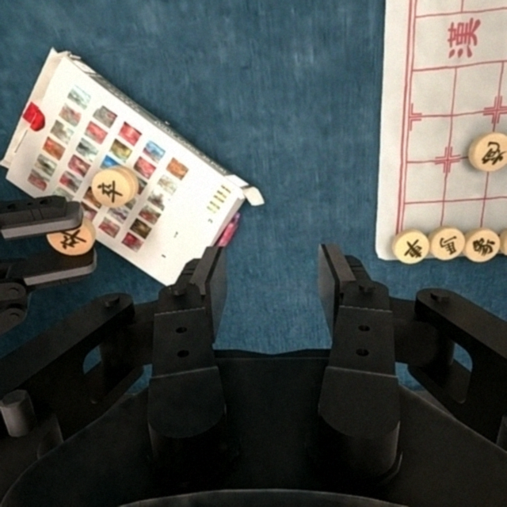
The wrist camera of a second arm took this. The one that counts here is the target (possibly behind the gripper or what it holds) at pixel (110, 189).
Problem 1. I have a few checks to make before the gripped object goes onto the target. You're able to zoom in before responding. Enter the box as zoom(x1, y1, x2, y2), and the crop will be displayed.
zoom(30, 160, 160, 290)
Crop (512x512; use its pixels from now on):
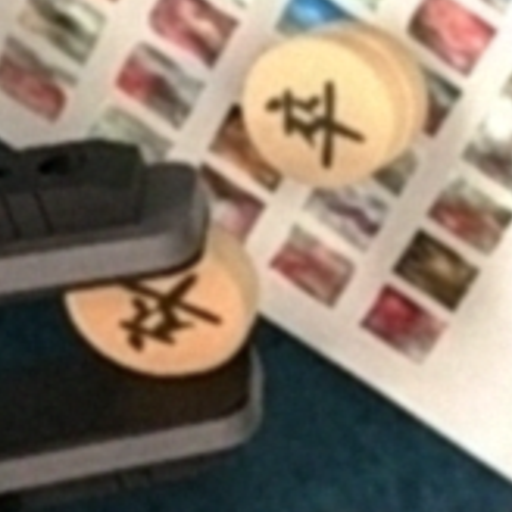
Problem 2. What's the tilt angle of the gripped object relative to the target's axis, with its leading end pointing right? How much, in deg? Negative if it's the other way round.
-7
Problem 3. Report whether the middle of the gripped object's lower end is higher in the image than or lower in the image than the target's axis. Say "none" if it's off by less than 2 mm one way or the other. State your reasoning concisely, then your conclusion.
Leading end at (174, 273), target at (314, 115)
Gap along the axis ≈ 31.8 mm
Pushed straight on, it lands at (260, 215)
Its miss has a component of 101.5 px down in the image
Scale that way ≈ 5.9 px/mm
Offset = 101.5 / 5.9 = 17.2 mm
Answer: Lower
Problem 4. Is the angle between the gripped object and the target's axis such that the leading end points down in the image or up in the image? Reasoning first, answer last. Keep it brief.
Leading end at (174, 273)
10 mm back along its center line: (155, 311)
If it were straight, that would be at (142, 295)
The difference has a component of 16.9 px down in the image
At about 6.61 px/mm, that's 16.9 / 6.61 = 2.6 mm
Its back end leans asin(2.6 / 10) = 15° that way, so its leading end points up in the image
Answer: Up
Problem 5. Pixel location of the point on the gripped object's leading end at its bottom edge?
(193, 342)
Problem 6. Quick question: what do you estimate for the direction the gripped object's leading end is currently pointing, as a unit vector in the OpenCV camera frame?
[-0.09, -0.59, 0.80]
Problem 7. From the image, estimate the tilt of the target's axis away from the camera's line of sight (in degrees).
25
